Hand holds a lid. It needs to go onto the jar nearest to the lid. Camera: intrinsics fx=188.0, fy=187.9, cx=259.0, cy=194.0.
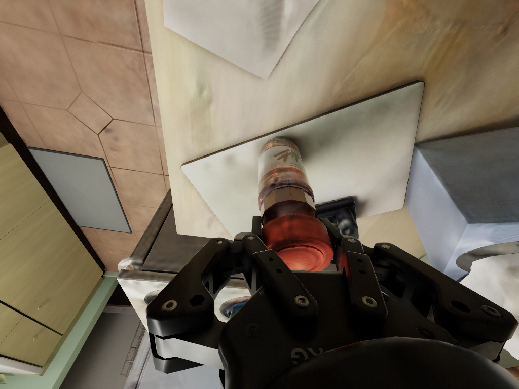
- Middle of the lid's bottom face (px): [292, 238]
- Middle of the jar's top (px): [288, 220]
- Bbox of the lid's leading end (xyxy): [257, 214, 327, 257]
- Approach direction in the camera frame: [0.00, -0.64, 0.77]
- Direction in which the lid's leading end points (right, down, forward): [-0.01, -0.64, 0.77]
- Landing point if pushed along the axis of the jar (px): [289, 222]
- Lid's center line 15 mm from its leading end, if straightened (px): [294, 254]
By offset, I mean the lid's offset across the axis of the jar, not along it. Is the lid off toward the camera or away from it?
away
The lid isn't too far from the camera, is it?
Yes, it is.
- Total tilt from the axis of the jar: 0.6°
